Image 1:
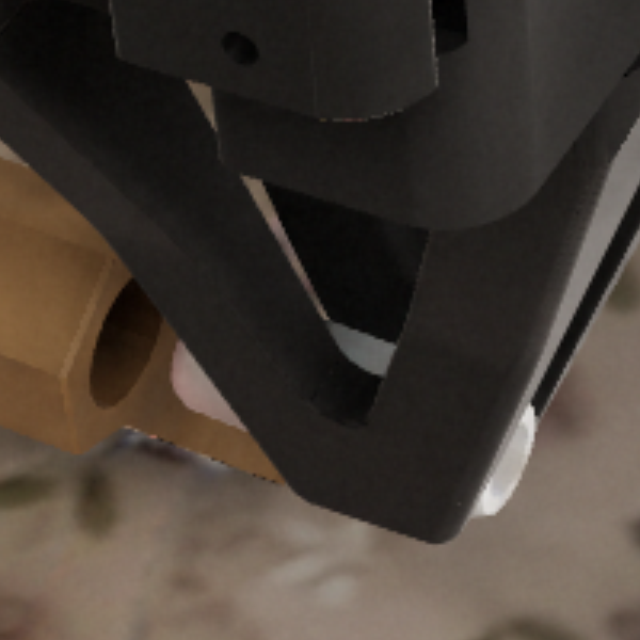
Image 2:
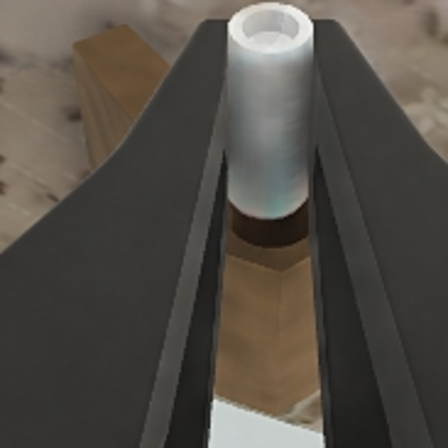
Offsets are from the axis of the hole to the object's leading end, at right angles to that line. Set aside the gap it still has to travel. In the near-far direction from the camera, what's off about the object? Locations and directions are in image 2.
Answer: It's too near the camera.

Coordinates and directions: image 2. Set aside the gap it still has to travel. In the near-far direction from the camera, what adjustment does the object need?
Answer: Move it farther from the camera.

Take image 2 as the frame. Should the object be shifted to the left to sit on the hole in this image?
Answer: No

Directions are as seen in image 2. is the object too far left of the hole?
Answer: yes
